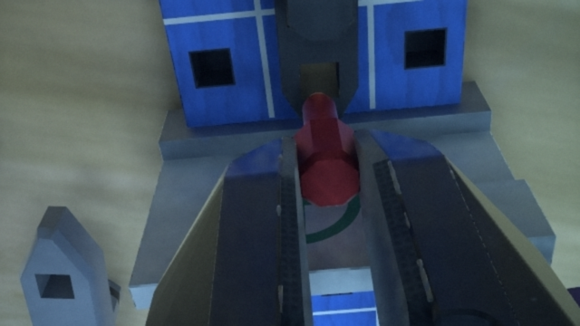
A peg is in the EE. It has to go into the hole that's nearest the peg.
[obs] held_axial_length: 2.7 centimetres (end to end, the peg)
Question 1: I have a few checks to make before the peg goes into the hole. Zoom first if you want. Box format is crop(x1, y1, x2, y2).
crop(220, 30, 410, 220)
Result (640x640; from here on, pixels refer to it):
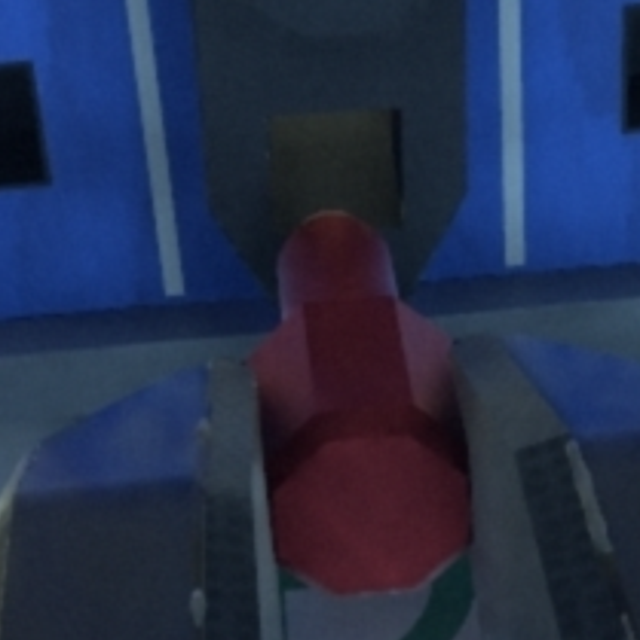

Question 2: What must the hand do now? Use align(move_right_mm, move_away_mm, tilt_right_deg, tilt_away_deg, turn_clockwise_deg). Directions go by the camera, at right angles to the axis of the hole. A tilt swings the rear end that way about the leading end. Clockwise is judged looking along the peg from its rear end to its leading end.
align(0.7, -3.7, -1, 0, 0)

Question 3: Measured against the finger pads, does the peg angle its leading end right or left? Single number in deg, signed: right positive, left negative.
0
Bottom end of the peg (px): (330, 240)
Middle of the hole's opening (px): (336, 172)
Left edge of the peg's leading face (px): (285, 246)
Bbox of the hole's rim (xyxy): [265, 107, 404, 235]
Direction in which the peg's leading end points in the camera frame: [-0.03, -0.57, 0.82]
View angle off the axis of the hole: 28°
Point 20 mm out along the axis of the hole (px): (356, 360)
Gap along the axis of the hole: 1.2 mm
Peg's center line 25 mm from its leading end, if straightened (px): (355, 496)
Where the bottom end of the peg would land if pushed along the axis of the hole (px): (329, 230)
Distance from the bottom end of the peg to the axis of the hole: 3.8 mm
